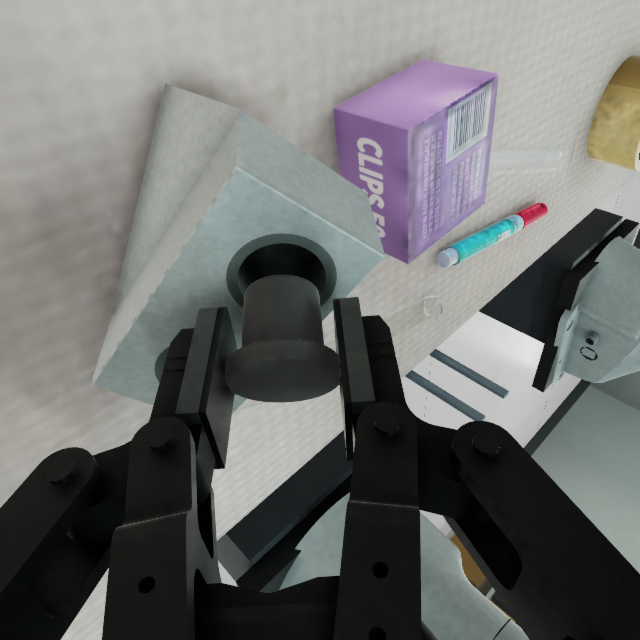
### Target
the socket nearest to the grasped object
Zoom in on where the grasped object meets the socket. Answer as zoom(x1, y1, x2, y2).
zoom(160, 190, 370, 400)
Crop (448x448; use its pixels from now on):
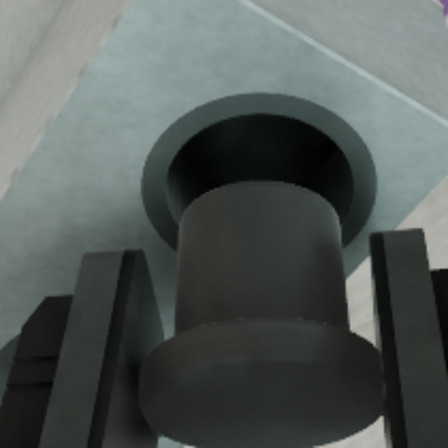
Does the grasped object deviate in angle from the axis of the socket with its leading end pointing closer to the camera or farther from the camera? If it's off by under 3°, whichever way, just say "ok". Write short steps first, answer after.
Leading end at (259, 220)
20 mm back along its center line: (263, 356)
If it were straight, that would be at (264, 327)
The difference has a component of 34.9 px farther from the camera
At about 5.64 px/mm, that's 34.9 / 5.64 = 6.2 mm
Its rear end leans asin(6.2 / 20) = 18° that way, so its leading end points closer to the camera
So: closer
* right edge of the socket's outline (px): (353, 188)
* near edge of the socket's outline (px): (257, 113)
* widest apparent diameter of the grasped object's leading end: 160 px
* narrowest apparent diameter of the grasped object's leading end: 84 px
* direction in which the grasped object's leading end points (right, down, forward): [-0.06, -0.87, 0.48]
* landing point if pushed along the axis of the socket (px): (258, 190)
